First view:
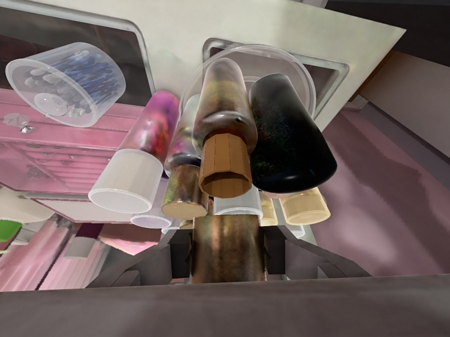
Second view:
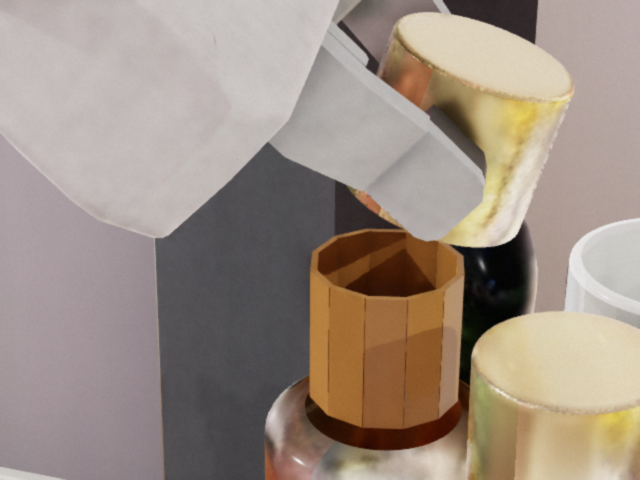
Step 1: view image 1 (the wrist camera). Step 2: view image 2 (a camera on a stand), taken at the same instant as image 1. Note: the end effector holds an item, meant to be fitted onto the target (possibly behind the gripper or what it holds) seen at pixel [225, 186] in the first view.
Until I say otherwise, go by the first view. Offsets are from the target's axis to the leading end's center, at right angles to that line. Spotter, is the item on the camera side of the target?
No

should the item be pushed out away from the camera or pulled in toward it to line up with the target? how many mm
pulled in toward the camera, 8.9 mm

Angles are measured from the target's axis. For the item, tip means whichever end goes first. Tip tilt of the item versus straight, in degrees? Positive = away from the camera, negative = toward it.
-17°

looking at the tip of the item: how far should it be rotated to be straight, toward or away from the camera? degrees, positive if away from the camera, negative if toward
+17°

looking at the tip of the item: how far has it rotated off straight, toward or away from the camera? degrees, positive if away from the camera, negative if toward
-17°
